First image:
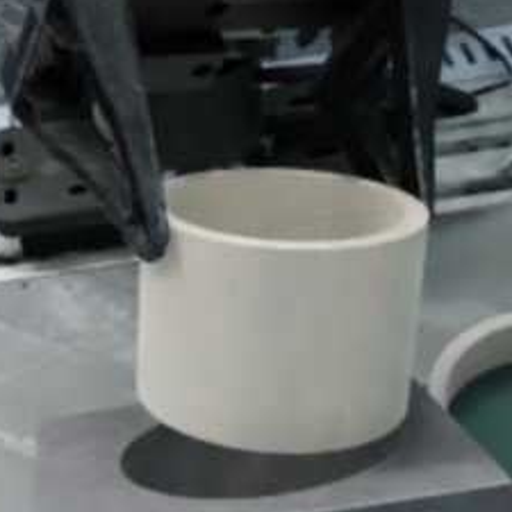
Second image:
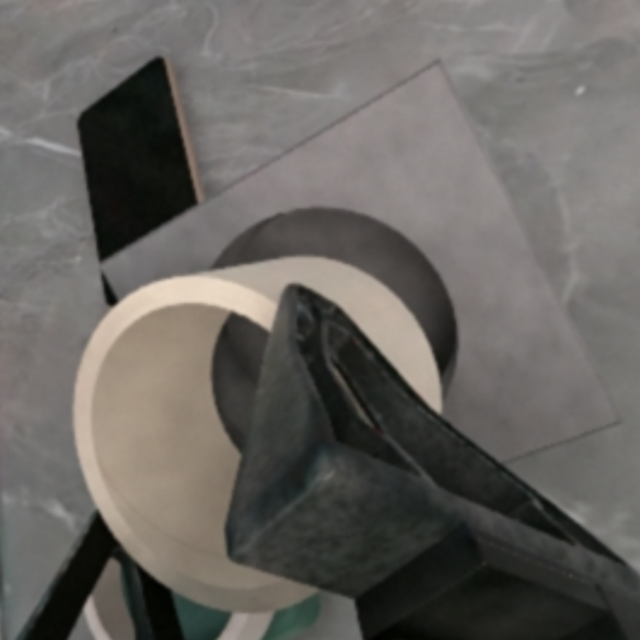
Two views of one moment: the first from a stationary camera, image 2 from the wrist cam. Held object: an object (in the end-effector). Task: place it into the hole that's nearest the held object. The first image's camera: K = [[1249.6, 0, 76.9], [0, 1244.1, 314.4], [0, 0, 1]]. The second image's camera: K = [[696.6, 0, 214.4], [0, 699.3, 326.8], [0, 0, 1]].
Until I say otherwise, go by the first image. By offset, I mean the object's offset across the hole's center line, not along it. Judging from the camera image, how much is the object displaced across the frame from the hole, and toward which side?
5.5 mm toward the right

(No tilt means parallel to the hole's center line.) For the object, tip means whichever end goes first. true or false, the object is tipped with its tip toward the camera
false

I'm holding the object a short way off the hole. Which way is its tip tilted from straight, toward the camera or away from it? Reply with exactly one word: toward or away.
away

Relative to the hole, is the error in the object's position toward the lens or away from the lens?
Away from the lens

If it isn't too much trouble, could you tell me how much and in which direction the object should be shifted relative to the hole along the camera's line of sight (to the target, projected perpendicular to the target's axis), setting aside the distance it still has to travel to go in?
10.5 mm toward the camera

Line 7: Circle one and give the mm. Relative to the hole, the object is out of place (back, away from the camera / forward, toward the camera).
Back, away from the camera, 10.5 mm

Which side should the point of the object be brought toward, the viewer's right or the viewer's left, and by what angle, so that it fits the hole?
The viewer's right, 10.5°

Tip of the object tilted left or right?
Left
